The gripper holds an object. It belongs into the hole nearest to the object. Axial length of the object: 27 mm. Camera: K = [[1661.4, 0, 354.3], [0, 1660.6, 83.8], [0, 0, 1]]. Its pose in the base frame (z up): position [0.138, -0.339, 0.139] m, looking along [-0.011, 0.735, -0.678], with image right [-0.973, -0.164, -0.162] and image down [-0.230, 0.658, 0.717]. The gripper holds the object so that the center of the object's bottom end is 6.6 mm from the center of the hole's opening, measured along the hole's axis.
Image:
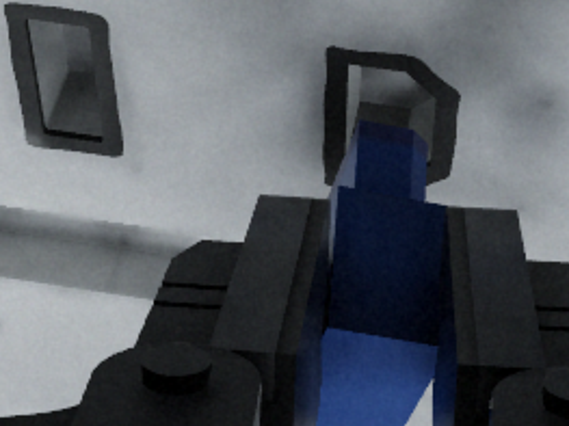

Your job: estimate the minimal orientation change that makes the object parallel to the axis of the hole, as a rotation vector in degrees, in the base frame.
[4, 7, 0]

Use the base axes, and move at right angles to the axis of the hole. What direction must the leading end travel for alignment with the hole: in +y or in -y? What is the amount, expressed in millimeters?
+y, 0.3 mm

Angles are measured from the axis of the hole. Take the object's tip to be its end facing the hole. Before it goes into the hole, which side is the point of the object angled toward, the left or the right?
It's angled toward the left.
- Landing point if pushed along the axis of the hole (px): (386, 125)
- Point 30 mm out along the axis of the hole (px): (344, 348)
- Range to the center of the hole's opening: 18.6 cm
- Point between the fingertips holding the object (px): (381, 326)

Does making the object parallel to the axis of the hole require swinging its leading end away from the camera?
Yes

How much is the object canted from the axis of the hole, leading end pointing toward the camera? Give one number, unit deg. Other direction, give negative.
+5

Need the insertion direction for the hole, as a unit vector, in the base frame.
[0.00, 0.00, -1.00]
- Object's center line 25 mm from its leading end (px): (363, 374)
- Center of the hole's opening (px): (388, 127)

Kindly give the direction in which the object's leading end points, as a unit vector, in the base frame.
[0.11, -0.07, -0.99]

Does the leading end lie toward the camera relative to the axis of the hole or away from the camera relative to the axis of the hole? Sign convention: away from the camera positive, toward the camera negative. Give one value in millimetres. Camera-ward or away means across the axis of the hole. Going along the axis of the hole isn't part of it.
-0.3
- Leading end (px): (377, 169)
